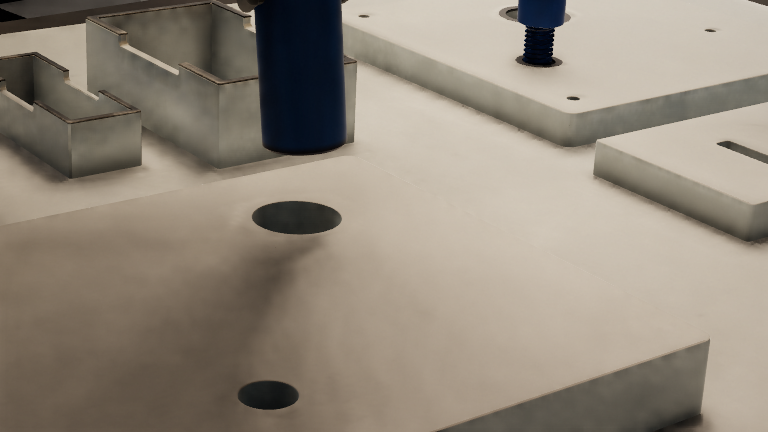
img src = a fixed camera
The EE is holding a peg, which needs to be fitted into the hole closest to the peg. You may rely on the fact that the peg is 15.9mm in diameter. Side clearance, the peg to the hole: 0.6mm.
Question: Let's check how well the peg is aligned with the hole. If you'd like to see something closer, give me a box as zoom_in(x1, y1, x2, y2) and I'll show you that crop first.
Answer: zoom_in(30, 0, 410, 380)
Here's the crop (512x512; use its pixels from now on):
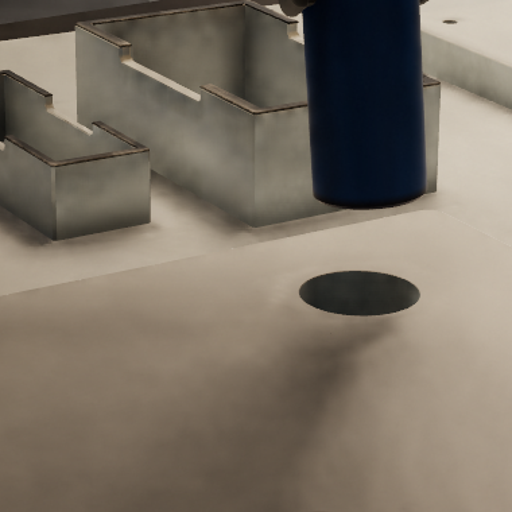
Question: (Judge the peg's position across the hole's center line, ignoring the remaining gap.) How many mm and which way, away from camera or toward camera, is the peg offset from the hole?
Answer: 5.1 mm toward the camera.
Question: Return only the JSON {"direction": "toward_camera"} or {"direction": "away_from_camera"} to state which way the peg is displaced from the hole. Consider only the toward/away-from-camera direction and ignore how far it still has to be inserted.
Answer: {"direction": "toward_camera"}
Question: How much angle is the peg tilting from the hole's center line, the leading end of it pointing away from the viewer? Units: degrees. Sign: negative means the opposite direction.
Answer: -3
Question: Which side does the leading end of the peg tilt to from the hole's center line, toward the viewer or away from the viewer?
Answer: Toward
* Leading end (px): (370, 194)
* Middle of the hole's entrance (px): (359, 292)
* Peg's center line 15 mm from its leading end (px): (365, 88)
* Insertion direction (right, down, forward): [-0.04, 0.93, 0.37]
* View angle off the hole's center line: 68°
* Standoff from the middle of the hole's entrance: 16.6 mm
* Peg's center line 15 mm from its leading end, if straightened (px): (373, 90)
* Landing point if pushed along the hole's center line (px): (367, 305)
